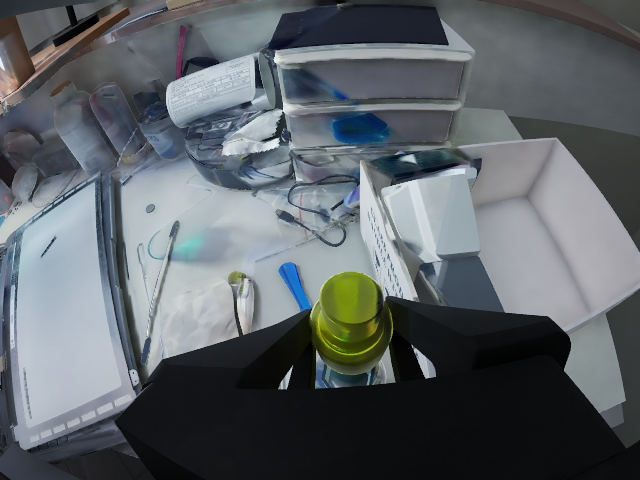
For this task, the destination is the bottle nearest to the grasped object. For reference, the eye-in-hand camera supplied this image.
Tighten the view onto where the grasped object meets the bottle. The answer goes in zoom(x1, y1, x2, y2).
zoom(280, 270, 450, 440)
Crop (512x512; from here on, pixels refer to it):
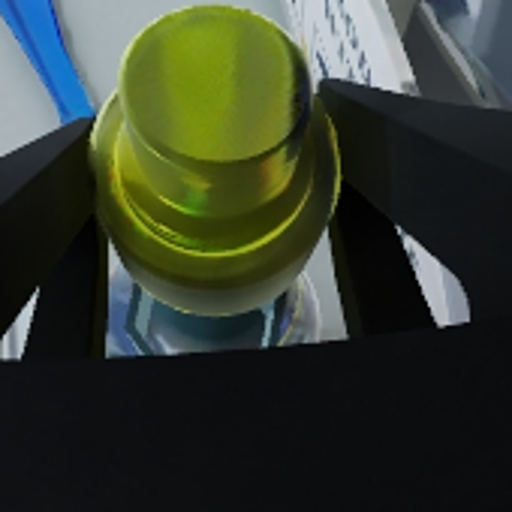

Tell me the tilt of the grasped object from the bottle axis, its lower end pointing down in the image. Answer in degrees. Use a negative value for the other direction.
-2

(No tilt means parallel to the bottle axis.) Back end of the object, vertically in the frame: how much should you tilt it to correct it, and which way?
2°, up

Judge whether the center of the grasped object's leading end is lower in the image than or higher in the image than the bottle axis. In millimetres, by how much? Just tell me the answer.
Higher, 11 mm

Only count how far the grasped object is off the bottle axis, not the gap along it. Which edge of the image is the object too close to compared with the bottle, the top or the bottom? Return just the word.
top
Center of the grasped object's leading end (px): [212, 211]
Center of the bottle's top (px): [206, 311]
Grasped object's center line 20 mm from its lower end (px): [213, 172]
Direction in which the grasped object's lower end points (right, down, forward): [0.08, 0.52, 0.85]
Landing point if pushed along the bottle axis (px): [211, 237]
